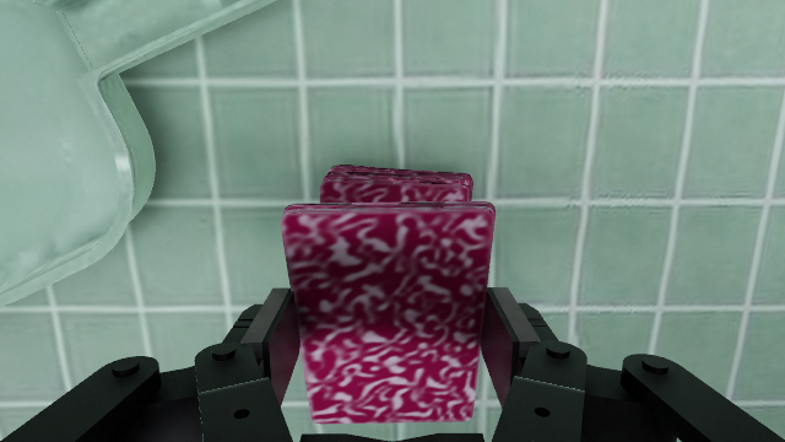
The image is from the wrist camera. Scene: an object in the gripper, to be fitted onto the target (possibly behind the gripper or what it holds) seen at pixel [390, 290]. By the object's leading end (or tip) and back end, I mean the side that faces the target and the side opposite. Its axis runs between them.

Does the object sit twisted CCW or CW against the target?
It sits twisted 3° CCW.
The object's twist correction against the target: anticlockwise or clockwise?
The twist correction is clockwise.
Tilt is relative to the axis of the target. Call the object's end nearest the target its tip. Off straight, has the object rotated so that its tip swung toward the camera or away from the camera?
Toward the camera
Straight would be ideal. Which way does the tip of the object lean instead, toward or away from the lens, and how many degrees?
Toward the lens, 16°
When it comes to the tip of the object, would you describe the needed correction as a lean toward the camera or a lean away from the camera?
Away
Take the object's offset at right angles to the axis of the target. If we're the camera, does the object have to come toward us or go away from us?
away from us
